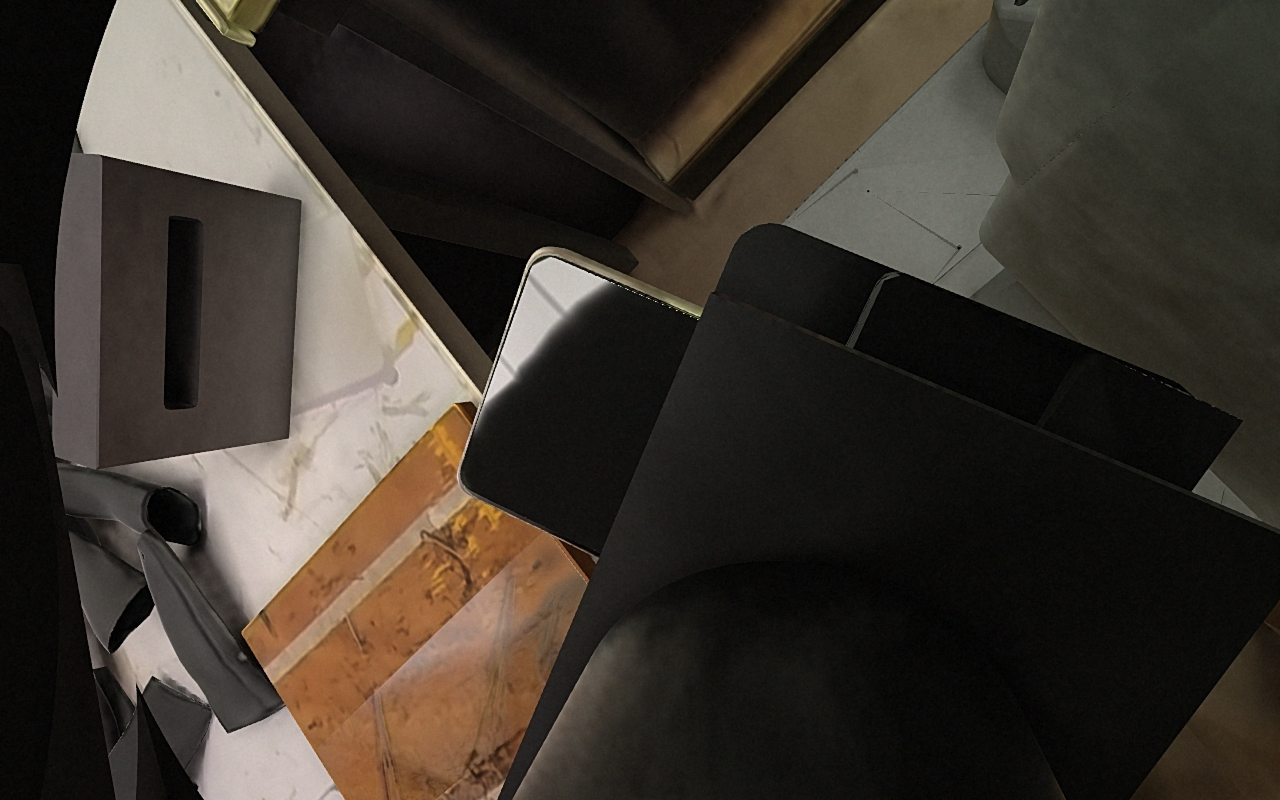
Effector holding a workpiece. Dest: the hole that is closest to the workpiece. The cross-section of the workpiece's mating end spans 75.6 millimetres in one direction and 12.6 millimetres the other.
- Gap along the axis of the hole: 165.2 mm
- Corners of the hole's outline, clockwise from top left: (168, 214), (204, 220), (198, 407), (163, 411)
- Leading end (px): (496, 368)
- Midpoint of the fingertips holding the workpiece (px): (799, 504)
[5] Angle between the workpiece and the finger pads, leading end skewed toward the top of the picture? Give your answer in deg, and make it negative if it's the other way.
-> -0.1
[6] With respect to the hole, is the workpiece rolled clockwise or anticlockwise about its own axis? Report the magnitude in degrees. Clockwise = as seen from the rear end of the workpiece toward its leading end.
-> 4.0° anticlockwise
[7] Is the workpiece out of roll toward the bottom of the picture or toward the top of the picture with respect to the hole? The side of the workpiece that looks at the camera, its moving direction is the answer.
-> Down
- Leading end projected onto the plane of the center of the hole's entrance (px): (118, 300)
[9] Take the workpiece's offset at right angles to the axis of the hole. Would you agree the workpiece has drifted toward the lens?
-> Yes
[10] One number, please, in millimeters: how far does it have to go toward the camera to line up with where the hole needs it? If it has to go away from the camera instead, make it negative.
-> -24.6 mm
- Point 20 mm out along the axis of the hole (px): (218, 321)
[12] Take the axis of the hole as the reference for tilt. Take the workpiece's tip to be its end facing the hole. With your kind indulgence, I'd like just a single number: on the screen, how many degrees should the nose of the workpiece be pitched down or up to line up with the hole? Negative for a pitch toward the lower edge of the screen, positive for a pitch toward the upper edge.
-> -13.8°
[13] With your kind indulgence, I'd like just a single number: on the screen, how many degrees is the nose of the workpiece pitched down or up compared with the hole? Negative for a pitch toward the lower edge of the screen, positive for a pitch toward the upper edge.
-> +13.8°
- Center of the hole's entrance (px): (184, 315)
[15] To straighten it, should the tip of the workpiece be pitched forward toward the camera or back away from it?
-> The tip should be pitched back away from the camera.
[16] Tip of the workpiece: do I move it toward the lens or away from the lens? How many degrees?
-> Away from the lens, 13.2°
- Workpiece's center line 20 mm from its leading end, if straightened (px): (558, 379)
